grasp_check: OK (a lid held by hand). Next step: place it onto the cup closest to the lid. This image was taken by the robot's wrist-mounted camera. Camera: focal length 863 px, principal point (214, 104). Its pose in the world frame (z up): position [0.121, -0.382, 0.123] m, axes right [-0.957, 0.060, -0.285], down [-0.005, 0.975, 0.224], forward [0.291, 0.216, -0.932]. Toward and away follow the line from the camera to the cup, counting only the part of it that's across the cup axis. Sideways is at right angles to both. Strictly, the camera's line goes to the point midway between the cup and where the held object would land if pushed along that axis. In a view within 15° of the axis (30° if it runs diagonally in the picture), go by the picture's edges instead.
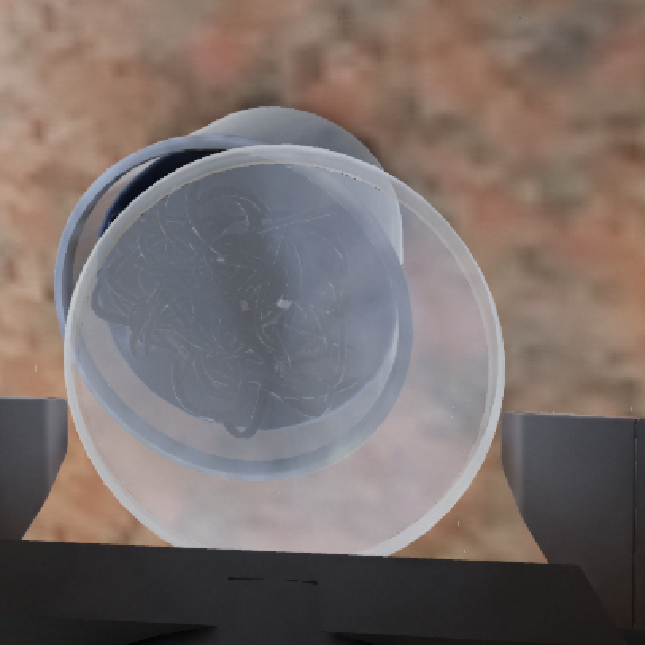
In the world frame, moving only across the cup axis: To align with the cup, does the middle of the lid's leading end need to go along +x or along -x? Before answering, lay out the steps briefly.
Move right ≈ -13.7 mm, along [-0.89, 0.46, 0.00]
Move farther from the camera ≈ 6.7 mm, along [0.46, 0.89, 0.00]
x: -13.7 × -0.89 + 6.7 × 0.46 = 15.3 mm
Answer: +x
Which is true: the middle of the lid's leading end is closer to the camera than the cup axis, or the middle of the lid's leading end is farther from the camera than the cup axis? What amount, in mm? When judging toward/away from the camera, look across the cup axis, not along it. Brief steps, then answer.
Leading end at (279, 356), cup at (221, 317)
Gap along the axis ≈ 12.9 mm
Pushed straight on, it lands at (292, 325)
Its miss has a component of 28.4 px closer to the camera
Scale that way ≈ 4.21 px/mm
Offset = 28.4 / 4.21 = 6.7 mm
Answer: 6.7 mm closer
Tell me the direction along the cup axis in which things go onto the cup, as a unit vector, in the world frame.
[0.00, 0.00, -1.00]
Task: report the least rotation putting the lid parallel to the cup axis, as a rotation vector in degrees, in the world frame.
[-9, 12, 0]
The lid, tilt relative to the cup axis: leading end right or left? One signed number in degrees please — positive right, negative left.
-6
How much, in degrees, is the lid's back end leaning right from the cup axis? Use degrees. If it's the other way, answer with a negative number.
6
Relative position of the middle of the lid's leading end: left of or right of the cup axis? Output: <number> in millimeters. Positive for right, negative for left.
13.7
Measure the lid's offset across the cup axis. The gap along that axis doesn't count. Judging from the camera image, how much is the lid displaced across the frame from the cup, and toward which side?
13.7 mm toward the right
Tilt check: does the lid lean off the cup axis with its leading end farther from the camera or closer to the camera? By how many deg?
14 deg farther
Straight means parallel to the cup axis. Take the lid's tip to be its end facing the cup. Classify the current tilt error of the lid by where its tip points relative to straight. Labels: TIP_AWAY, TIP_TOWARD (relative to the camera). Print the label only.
TIP_AWAY
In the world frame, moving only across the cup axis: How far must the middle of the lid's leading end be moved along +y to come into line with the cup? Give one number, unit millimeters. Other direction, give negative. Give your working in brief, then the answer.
Move right ≈ -13.7 mm, along [-0.89, 0.46, 0.00]
Move farther from the camera ≈ 6.7 mm, along [0.46, 0.89, 0.00]
y: -13.7 × 0.46 + 6.7 × 0.89 = -0.3 mm
Answer: -0.3
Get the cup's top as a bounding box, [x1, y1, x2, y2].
[52, 138, 411, 483]
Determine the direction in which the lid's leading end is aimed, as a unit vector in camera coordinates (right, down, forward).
[0.09, -0.06, 0.99]
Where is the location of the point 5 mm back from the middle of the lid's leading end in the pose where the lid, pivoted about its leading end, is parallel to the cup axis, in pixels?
(273, 369)
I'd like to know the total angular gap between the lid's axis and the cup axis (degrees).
15
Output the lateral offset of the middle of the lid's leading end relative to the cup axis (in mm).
15.3
